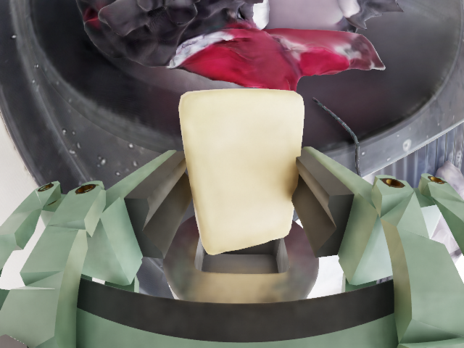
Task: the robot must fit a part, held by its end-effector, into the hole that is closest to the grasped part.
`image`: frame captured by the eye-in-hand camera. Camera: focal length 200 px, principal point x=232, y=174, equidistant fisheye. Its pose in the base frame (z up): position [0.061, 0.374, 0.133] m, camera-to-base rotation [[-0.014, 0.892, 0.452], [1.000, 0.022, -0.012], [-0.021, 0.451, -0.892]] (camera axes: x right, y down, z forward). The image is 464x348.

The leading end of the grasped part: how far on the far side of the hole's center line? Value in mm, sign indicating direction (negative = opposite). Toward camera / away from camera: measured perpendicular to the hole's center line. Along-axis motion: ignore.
+10
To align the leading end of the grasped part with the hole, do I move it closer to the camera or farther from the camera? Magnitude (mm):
closer, 10 mm
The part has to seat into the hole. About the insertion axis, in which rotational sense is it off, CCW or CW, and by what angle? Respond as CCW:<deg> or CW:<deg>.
CCW:17.4
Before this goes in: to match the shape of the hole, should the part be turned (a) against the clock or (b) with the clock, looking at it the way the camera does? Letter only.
b
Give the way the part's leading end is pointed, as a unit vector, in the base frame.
[1.00, 0.05, 0.00]
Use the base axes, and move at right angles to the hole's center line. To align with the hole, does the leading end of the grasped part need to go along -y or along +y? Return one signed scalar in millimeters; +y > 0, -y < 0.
0
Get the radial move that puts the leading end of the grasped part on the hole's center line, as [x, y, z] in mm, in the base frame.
[0.0, -0.2, 9.9]
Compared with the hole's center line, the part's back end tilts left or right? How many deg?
left, 3.0 degrees
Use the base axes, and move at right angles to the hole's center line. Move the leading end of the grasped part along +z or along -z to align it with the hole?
+z
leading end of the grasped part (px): x=242, y=231
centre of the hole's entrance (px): x=241, y=249
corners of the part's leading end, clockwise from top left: x=200, y=223, x=267, y=209, x=288, y=237, x=208, y=258
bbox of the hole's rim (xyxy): [192, 227, 291, 272]
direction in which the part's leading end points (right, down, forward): [0.04, 0.89, 0.45]
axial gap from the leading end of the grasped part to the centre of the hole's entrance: 4 mm
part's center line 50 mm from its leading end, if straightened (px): x=247, y=142
